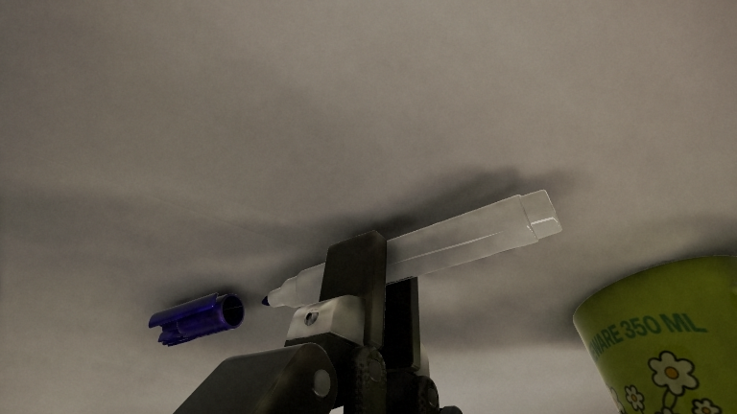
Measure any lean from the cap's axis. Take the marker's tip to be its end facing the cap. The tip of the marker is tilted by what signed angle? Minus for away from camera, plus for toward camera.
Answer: -14°

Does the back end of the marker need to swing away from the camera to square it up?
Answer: Yes

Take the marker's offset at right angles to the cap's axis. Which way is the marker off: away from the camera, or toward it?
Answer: away
